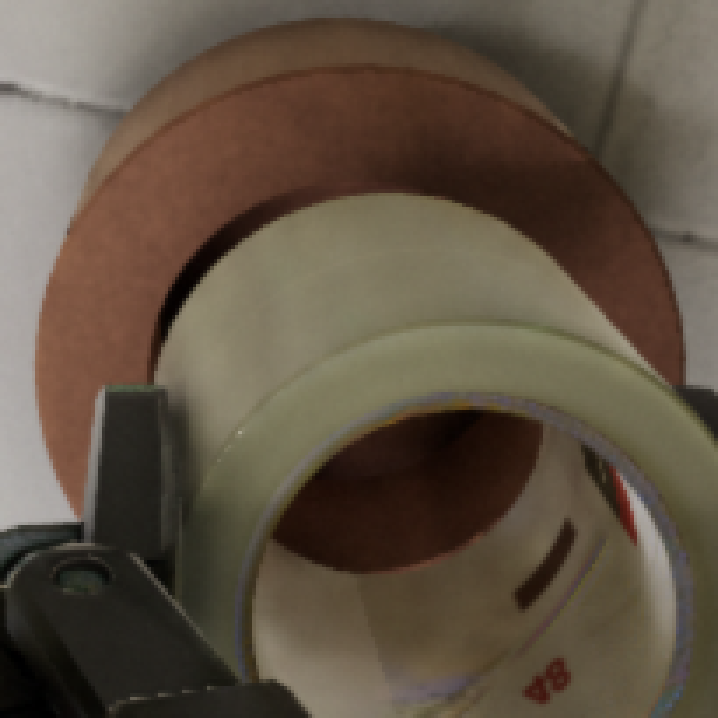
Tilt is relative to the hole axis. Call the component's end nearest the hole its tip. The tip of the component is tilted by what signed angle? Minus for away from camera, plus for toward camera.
-2°
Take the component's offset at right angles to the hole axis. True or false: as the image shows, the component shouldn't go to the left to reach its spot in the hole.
False
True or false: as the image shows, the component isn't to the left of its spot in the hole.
True
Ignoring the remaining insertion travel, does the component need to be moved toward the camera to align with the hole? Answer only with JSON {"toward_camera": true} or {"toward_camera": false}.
{"toward_camera": false}
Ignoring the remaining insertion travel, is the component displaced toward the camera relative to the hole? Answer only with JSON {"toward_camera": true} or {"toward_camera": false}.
{"toward_camera": true}
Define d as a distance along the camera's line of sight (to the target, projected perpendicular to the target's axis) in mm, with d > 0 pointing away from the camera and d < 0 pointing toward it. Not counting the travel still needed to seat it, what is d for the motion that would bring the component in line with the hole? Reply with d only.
5
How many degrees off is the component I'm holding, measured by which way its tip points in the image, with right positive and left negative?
-4°
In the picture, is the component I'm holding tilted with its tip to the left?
Yes
